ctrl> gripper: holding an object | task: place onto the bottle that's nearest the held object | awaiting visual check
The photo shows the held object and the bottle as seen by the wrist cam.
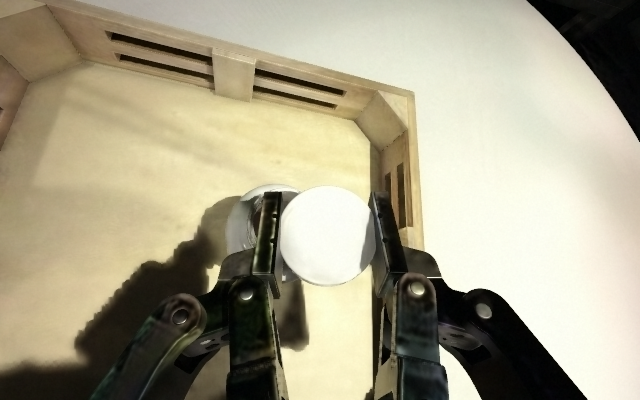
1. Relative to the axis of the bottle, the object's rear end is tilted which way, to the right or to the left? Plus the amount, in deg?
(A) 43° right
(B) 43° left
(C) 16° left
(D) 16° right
C

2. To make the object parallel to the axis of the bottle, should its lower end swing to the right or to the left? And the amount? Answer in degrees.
left, 16°
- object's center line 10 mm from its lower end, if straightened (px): (334, 234)
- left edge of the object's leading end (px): (279, 238)
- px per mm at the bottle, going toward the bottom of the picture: 2.1

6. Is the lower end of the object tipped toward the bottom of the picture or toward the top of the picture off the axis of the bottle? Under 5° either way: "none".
none
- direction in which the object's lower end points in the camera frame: [-0.02, 0.32, 0.95]

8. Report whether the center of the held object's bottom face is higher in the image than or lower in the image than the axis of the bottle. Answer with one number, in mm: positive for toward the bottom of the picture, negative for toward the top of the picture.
+8.5

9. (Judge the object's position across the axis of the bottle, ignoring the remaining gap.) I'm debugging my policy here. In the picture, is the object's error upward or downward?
Downward
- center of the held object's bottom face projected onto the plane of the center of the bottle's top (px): (317, 242)
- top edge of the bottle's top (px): (288, 187)
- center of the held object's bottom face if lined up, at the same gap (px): (293, 216)
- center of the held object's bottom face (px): (326, 237)
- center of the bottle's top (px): (287, 222)
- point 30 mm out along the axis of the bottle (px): (302, 207)
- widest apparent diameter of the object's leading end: 94 px
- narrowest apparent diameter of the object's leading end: 92 px
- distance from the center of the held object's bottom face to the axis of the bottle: 16.8 mm
